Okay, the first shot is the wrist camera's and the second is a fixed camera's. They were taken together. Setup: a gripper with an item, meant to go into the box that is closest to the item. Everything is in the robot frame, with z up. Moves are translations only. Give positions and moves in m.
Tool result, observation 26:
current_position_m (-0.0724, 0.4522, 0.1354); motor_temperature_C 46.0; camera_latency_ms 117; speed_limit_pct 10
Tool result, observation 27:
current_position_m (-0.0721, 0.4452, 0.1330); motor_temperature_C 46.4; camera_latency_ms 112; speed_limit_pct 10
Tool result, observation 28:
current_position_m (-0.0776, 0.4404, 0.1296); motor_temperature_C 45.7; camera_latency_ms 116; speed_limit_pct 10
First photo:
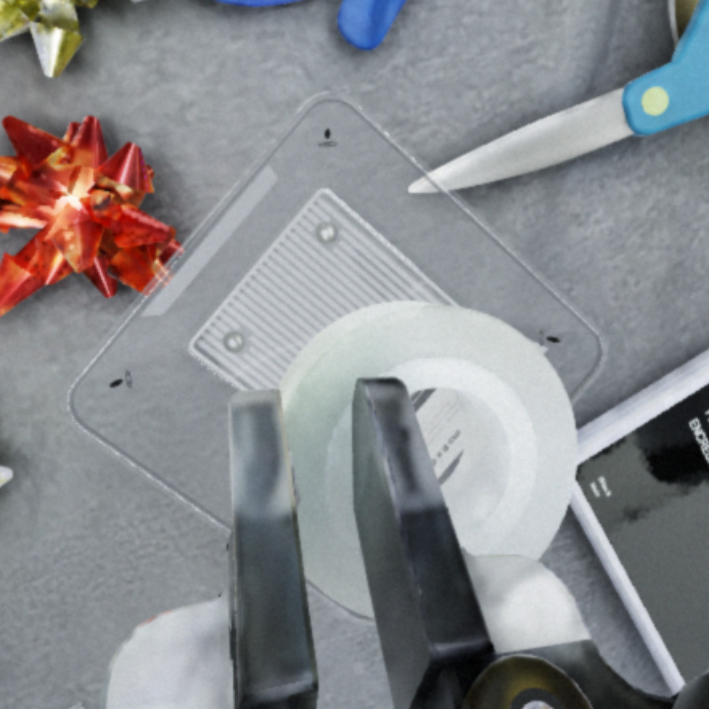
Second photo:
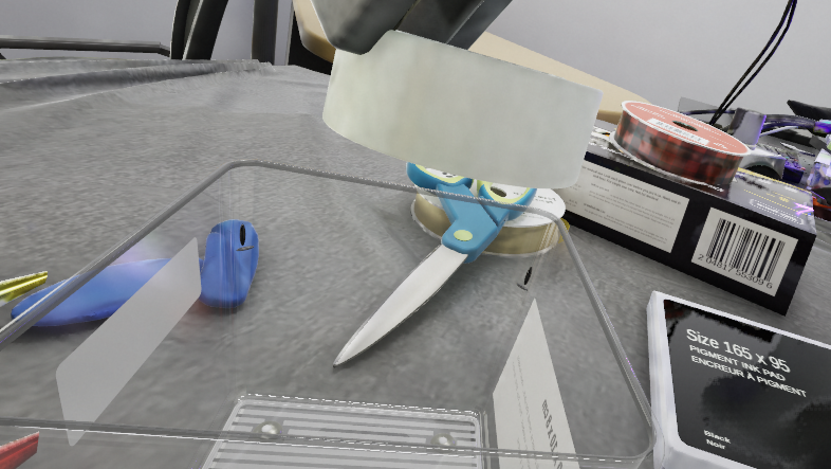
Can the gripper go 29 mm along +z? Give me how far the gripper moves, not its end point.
(0.0000, 0.0000, 0.0290)

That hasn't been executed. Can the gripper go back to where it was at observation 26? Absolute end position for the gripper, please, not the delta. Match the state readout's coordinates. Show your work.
Now at (-0.0776, 0.4404, 0.1296)
Move by (0.0052, 0.0118, 0.0058)
x: -0.0776 + 0.0052 = -0.0724
y: 0.4404 + 0.0118 = 0.4522
z: 0.1296 + 0.0058 = 0.1354
=> (-0.0724, 0.4522, 0.1354)
